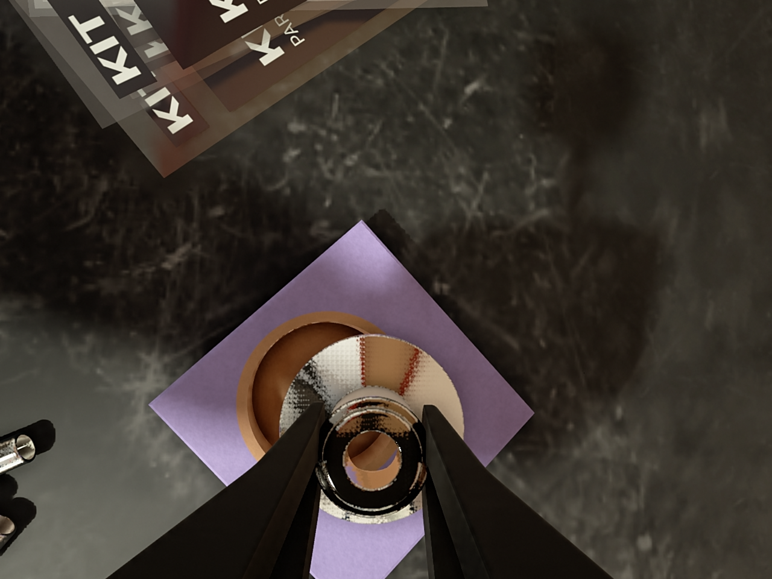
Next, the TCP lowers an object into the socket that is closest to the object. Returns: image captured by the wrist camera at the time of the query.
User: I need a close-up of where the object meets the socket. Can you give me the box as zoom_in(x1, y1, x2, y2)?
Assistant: zoom_in(120, 149, 550, 579)
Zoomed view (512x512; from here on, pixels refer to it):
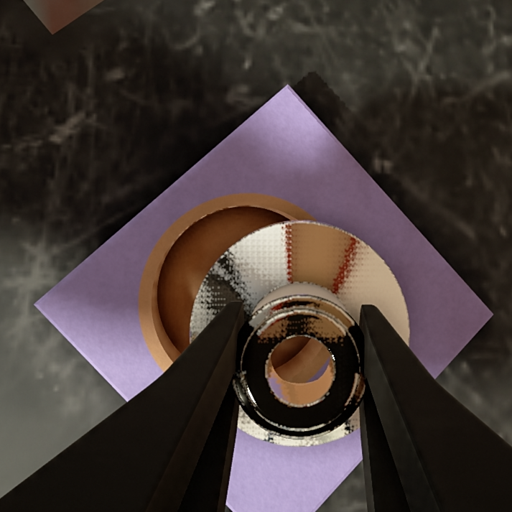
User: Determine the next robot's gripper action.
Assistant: Tilt the object's rear end 9° to the right, pivoting on its leading end. Move the object 12.7 mm to the left and 4.3 mm toward the top of the picture. Then slide it straight in.
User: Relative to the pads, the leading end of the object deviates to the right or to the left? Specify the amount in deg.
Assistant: 1° left
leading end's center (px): (300,325)
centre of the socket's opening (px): (247,297)
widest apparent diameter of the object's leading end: 216 px
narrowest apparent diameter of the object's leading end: 209 px
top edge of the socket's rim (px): (248,204)
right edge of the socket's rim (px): (337,294)
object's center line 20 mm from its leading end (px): (300,342)
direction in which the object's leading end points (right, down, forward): [-0.03, 0.10, 0.99]
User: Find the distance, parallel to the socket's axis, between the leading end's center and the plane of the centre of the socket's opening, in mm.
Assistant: Hard to tell when looking along the axis: roughly 15 to 33 mm. A side view would help.
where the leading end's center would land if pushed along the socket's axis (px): (287,310)
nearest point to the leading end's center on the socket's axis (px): (253,310)
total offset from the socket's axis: 13.4 mm
